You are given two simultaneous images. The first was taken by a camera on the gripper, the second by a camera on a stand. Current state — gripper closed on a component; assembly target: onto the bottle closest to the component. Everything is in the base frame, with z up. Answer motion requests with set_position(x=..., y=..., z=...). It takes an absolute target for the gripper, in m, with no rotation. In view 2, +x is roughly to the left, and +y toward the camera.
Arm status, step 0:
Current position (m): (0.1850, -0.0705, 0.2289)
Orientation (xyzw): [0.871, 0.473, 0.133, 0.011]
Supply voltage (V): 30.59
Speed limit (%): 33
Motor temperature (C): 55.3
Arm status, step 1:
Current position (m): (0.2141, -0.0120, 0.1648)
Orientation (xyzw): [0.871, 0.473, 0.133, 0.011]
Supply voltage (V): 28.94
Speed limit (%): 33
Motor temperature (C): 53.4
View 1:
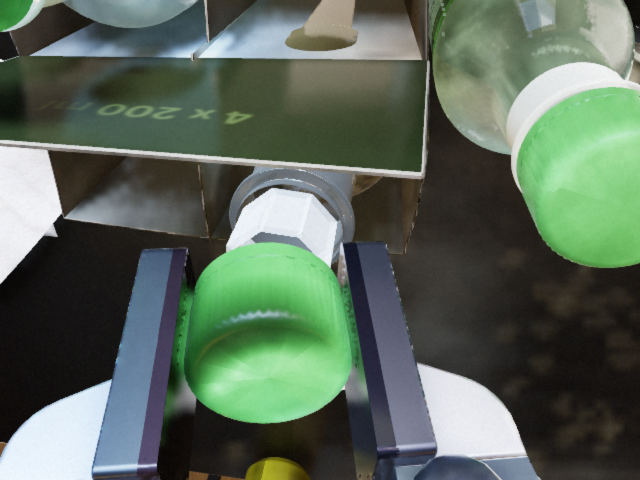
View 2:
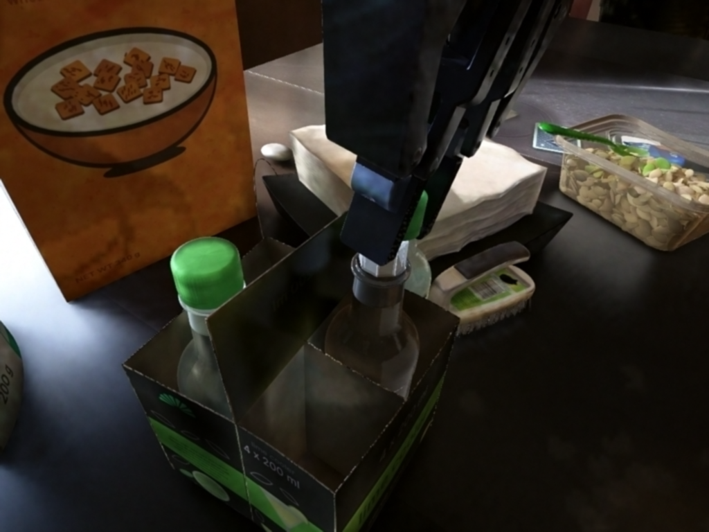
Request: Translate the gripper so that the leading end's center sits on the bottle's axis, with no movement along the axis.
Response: set_position(x=0.2153, y=-0.0131, z=0.1648)
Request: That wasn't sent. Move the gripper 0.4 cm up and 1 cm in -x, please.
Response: set_position(x=0.2041, y=-0.0120, z=0.1688)
